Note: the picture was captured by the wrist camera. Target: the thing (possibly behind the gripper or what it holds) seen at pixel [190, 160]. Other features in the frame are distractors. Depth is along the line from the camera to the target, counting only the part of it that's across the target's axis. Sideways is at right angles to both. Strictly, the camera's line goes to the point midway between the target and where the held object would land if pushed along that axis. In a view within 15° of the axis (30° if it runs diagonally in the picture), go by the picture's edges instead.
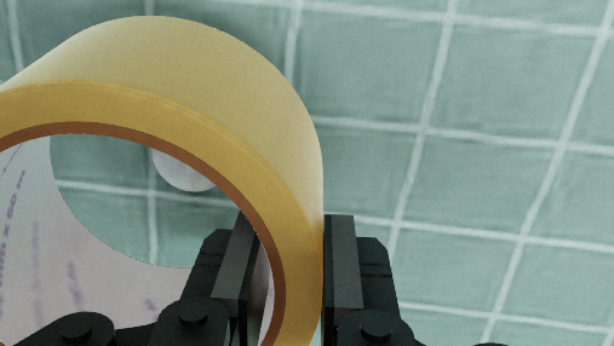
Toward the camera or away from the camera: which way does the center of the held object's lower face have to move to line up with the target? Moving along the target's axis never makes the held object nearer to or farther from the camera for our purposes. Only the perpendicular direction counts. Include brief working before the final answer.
Leading end at [166, 171], target at [190, 160]
Gap along the axis ≈ 27.7 mm
Pushed straight on, it lands at [184, 132]
Its miss has a component of 23.3 px toward the camera
Scale that way ≈ 2.48 px/mm
Offset = 23.3 / 2.48 = 9.4 mm
Answer: Away
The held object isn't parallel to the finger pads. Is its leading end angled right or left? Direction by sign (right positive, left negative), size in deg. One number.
-1
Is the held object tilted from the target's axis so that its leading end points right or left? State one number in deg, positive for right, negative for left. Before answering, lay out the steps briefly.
Leading end at [166, 171]
50 mm back along its center line: [114, 273]
If it were straight, that would be at [117, 275]
The difference has a component of 3.6 px left
At about 4.39 px/mm, that's 3.6 / 4.39 = 0.8 mm
Its rear end leans asin(0.8 / 50) = 1° that way, so its leading end points right
Answer: 1
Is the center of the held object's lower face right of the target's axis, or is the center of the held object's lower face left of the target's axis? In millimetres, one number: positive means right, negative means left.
-5.7
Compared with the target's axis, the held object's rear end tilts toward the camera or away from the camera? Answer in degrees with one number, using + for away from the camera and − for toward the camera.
0
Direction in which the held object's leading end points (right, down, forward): [0.13, -0.48, 0.87]
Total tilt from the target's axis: 1°
